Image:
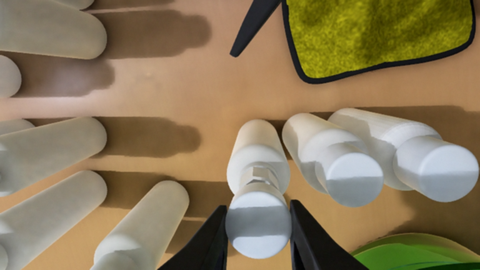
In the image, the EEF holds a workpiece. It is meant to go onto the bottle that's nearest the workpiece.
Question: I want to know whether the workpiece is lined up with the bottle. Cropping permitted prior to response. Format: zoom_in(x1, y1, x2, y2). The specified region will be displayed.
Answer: zoom_in(200, 160, 310, 270)
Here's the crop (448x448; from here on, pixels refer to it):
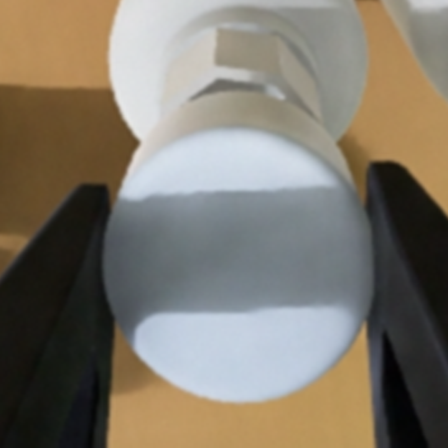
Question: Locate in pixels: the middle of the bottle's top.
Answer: (238, 147)
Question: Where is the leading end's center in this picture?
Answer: (238, 206)
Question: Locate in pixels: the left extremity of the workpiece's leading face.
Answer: (122, 206)
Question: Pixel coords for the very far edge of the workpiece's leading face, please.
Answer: (240, 324)
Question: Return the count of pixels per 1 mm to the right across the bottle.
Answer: 8.7
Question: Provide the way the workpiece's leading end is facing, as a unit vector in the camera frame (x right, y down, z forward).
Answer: [0.07, 0.03, 1.00]
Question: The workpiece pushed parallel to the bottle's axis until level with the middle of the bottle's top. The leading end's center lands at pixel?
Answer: (238, 172)
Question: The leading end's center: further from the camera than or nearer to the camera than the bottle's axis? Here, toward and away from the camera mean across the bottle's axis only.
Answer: Further
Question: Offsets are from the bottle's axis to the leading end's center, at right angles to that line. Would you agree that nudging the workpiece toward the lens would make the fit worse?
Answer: No
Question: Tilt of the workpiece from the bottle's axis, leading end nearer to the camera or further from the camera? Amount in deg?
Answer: 13 deg further
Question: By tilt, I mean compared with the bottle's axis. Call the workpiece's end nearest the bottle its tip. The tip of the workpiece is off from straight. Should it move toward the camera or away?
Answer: toward
